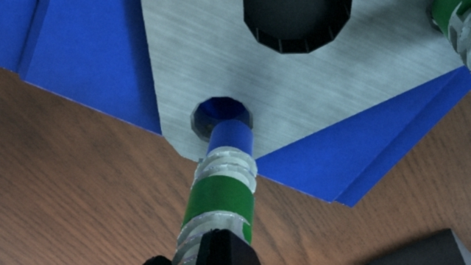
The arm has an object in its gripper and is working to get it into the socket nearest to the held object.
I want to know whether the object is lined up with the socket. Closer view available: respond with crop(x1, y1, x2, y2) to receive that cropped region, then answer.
crop(110, 5, 370, 265)
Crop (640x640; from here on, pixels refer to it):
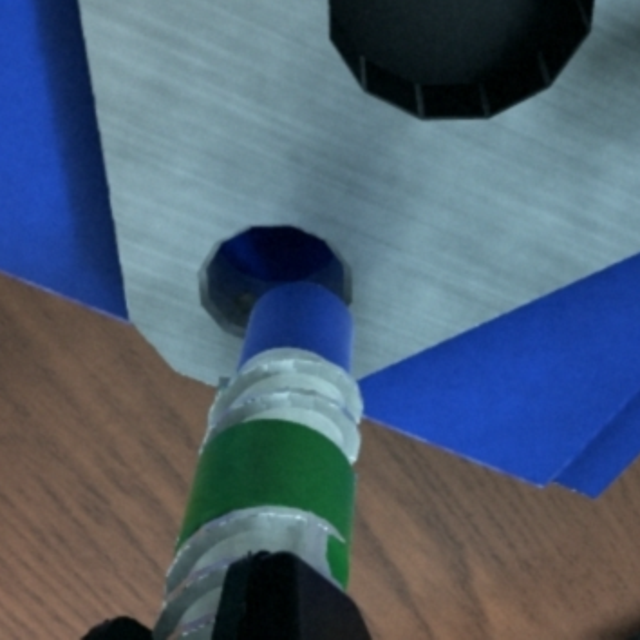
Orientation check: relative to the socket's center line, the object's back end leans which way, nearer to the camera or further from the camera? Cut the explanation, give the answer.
Nearer
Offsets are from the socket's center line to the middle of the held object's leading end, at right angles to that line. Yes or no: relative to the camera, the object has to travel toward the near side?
Yes
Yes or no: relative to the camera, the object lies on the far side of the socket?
Yes
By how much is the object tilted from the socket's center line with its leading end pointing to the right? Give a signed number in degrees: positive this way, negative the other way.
5
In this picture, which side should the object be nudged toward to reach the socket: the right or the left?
It should be nudged toward the left.
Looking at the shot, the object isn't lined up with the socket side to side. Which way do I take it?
Left
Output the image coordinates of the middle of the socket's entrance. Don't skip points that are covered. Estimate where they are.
[275, 287]
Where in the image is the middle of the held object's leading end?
[303, 318]
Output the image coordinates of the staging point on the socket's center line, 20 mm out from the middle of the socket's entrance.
[271, 375]
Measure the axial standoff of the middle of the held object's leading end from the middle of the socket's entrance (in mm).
3 mm
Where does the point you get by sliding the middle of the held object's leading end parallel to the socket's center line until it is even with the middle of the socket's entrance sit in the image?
[303, 306]
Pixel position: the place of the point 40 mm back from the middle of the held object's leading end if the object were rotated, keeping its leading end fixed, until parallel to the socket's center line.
[299, 518]
